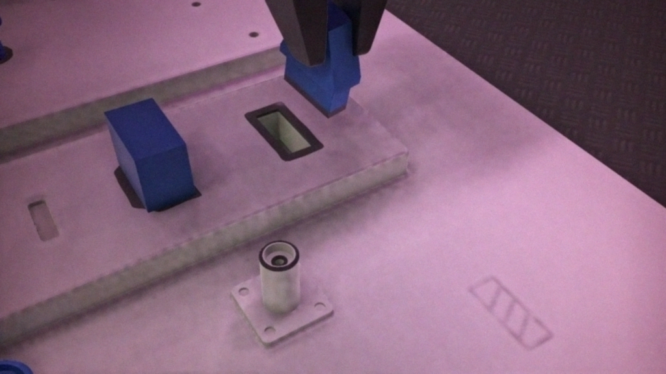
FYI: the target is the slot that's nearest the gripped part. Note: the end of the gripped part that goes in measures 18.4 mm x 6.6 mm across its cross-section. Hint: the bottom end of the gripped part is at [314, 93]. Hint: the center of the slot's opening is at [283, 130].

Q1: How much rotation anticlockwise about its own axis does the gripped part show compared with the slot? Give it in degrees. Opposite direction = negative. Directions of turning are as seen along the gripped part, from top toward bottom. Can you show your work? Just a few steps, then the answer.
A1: Across its bottom, its midline runs from [292, 74] to [336, 113]
Matched to the slot, that would run from [297, 72] to [331, 116]
So it's rolled about 11° anticlockwise
Final answer: 11
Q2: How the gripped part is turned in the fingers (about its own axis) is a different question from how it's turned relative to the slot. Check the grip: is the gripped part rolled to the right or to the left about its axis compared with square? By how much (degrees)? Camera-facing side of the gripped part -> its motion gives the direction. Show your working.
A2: Across its bottom, its midline runs from [292, 74] to [336, 113]
Square in the fingers, that would run from [299, 72] to [330, 116]
So it's rolled about 14° to the right
Final answer: 14° right
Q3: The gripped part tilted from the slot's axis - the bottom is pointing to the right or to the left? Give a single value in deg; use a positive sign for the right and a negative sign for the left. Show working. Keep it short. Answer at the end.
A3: Bottom at [314, 93]
20 mm back along its center line: [324, 34]
If it were straight, that would be at [314, 27]
The difference has a component of 10.1 px to the right
At about 4.01 px/mm, that's 10.1 / 4.01 = 2.5 mm
Its top leans asin(2.5 / 20) = 7° that way, so its bottom points to the left
Final answer: -7
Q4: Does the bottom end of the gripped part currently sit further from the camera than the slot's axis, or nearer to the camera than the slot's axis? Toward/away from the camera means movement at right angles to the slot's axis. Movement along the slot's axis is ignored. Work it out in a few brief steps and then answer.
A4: Bottom at [314, 93], slot at [283, 130]
Gap along the axis ≈ 8.2 mm
Pushed straight in, it lands at [314, 118]
Its miss has a component of 11.6 px further from the camera
Scale that way ≈ 2.19 px/mm
Offset = 11.6 / 2.19 = 5.3 mm
Final answer: Further
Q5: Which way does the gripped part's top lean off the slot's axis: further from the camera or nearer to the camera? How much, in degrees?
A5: 8° nearer
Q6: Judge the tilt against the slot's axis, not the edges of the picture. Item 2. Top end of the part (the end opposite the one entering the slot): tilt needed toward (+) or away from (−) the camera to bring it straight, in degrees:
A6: -8°
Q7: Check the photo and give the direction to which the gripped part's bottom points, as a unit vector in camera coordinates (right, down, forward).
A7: [-0.15, 0.63, 0.76]
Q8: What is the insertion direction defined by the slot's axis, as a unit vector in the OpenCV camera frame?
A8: [-0.02, 0.74, 0.68]
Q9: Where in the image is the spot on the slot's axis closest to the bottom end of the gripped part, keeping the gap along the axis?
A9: [282, 105]
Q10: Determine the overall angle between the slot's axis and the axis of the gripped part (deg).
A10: 11
